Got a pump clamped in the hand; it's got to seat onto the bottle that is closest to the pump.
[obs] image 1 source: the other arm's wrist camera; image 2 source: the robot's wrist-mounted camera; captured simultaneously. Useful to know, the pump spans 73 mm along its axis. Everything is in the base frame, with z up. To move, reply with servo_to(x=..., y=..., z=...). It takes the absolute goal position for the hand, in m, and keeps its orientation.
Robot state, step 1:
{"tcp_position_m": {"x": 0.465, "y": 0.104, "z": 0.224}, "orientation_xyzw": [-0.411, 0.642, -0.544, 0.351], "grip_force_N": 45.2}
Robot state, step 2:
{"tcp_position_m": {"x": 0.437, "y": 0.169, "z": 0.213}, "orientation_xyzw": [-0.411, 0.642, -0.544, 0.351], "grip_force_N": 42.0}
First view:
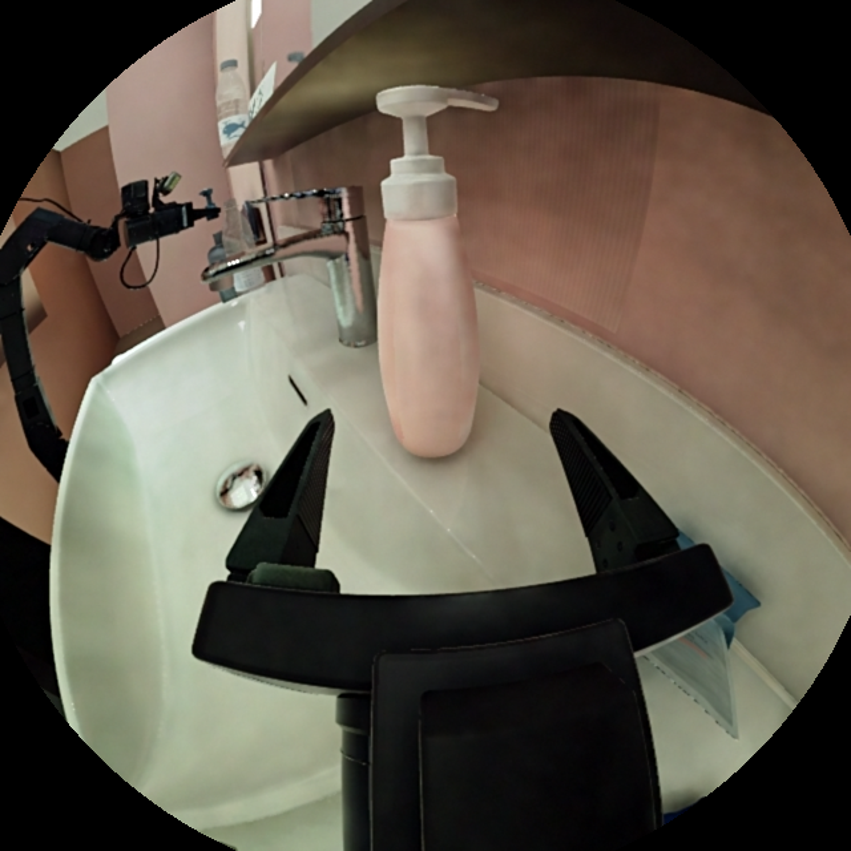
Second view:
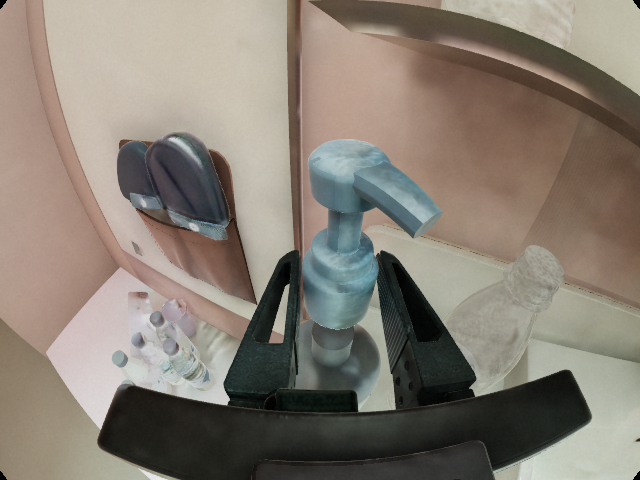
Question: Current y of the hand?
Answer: 0.169 m
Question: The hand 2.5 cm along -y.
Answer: servo_to(x=0.437, y=0.144, z=0.213)
